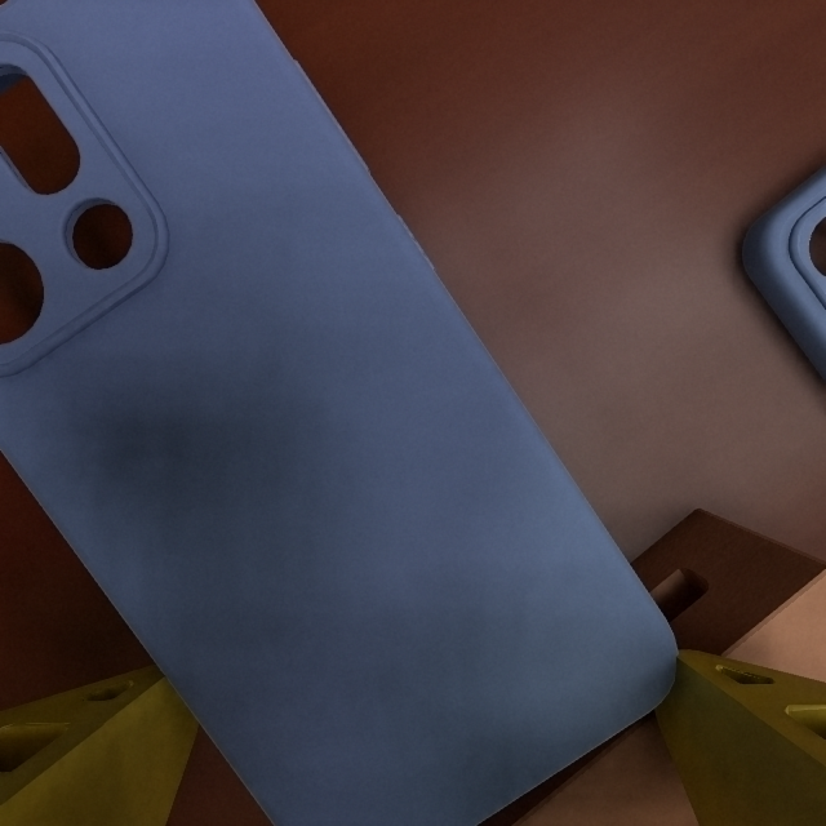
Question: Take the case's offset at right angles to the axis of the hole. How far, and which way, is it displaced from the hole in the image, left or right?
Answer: 20.6 mm left

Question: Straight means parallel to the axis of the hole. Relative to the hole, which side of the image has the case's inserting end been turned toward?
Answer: Left

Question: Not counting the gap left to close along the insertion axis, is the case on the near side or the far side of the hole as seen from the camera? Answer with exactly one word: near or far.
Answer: near
